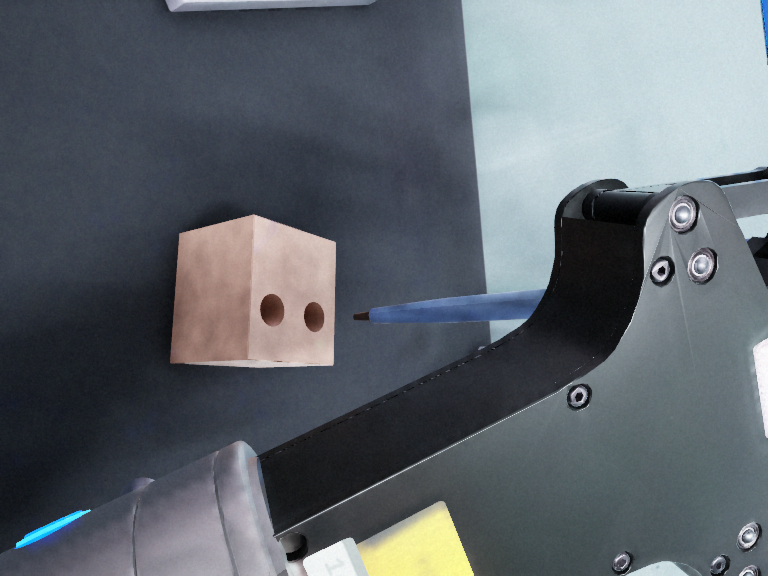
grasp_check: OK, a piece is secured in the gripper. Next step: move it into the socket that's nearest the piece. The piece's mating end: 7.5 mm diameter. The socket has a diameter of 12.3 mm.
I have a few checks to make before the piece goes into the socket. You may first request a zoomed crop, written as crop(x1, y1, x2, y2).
crop(280, 260, 420, 400)
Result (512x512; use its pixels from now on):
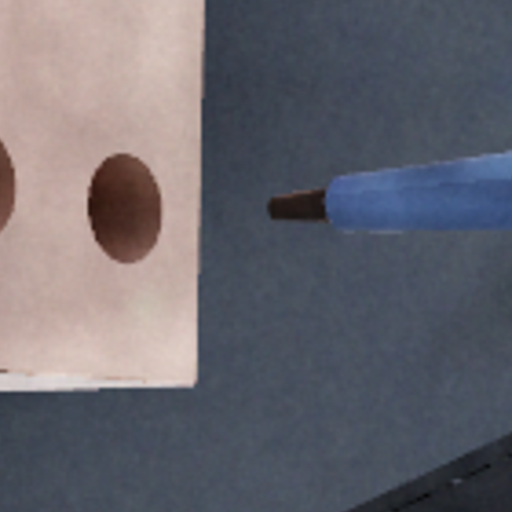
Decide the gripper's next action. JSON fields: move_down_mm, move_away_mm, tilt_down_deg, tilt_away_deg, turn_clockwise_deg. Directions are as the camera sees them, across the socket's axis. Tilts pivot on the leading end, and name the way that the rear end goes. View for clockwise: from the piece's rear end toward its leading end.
{"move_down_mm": -1.6, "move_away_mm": -2.4, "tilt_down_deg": -1, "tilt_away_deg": 1, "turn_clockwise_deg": 0}
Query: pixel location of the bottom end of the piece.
(275, 209)
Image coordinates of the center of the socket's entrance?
(126, 208)
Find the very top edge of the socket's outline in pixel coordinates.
(121, 153)
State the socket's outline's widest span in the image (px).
111 px
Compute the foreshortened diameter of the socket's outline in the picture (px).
74 px
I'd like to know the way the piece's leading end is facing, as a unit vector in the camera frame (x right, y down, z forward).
[-0.81, 0.09, 0.58]
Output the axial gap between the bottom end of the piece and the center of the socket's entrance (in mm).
18.9 mm
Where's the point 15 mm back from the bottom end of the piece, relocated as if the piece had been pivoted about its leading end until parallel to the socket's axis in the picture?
(391, 198)
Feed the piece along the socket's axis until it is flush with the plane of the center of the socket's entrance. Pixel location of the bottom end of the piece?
(141, 221)
